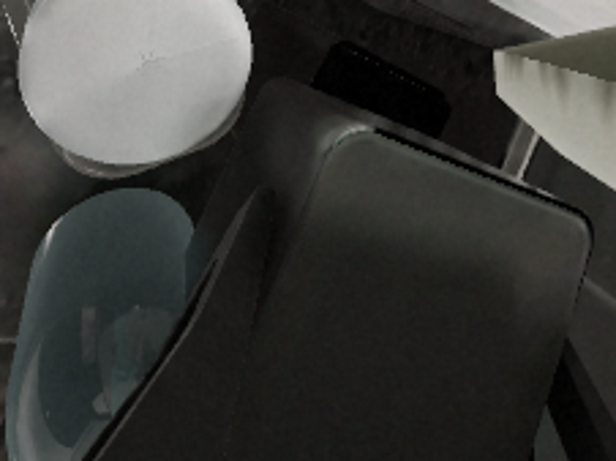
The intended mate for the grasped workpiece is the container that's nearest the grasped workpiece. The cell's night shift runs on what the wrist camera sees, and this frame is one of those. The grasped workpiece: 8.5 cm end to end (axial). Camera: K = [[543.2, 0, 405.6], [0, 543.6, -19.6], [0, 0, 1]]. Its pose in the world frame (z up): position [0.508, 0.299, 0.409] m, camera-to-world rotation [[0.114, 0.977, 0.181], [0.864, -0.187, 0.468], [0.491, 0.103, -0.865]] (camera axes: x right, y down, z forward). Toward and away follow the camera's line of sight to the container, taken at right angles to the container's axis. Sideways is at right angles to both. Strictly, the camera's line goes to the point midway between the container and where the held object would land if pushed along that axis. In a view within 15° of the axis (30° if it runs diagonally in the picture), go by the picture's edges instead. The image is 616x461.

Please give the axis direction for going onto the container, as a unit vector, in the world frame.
[0.00, 0.00, -1.00]
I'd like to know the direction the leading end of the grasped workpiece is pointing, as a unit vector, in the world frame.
[0.17, 0.07, -0.98]
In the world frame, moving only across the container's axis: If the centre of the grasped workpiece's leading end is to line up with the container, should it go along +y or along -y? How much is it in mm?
+y, 34 mm
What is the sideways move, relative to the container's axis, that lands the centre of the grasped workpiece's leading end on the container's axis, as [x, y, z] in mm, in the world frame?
[3.7, 34.4, 0.0]
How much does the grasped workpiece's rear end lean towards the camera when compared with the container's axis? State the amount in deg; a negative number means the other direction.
+11
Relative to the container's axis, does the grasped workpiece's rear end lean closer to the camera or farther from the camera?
Closer
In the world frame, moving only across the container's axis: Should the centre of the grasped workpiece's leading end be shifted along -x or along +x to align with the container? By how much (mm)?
+x, 4 mm
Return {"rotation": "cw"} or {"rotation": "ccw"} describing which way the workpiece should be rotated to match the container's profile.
{"rotation": "cw"}
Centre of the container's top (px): [371, 143]
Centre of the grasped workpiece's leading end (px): [318, 199]
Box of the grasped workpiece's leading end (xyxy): [173, 69, 436, 324]
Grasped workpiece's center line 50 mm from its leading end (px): [368, 262]
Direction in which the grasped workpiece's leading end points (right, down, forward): [-0.40, 0.06, 0.92]
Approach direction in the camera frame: [-0.49, -0.10, 0.87]
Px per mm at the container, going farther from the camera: 2.0
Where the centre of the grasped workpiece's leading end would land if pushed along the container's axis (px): [290, 164]
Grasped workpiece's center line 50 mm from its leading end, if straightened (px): [386, 287]
